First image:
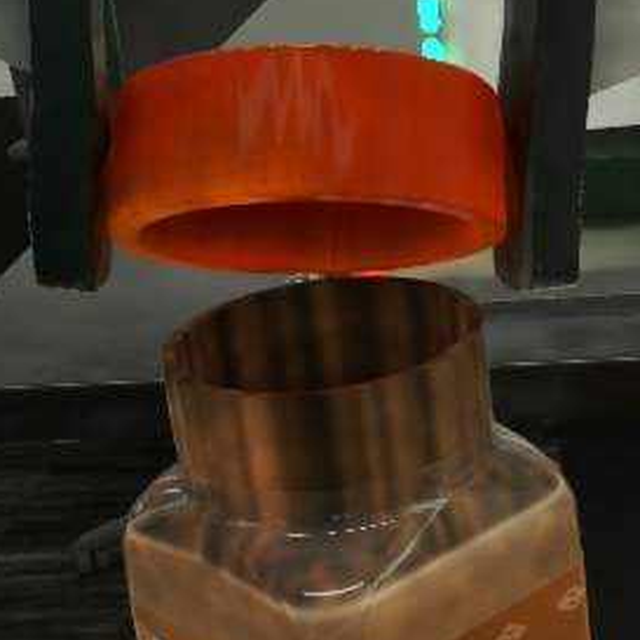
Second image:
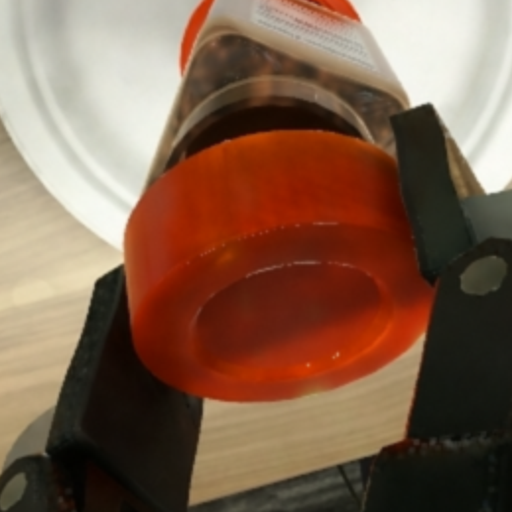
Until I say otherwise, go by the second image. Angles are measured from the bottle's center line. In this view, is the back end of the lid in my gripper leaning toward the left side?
No
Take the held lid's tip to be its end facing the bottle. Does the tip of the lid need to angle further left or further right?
Further right
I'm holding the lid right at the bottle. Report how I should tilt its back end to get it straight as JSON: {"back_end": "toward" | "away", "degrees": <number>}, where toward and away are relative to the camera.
{"back_end": "toward", "degrees": 29}
